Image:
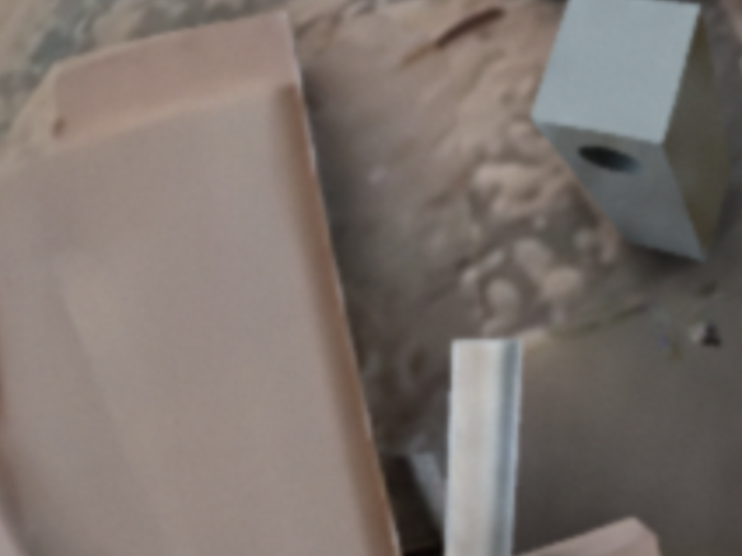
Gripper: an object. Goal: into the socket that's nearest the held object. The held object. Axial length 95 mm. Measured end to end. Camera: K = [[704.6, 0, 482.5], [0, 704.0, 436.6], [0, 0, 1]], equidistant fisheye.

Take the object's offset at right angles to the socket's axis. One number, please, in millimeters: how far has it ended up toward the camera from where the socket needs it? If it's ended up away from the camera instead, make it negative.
+12 mm

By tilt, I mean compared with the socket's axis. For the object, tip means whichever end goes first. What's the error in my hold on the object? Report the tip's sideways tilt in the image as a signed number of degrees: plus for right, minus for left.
-14.8°

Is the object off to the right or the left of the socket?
It's off to the left.
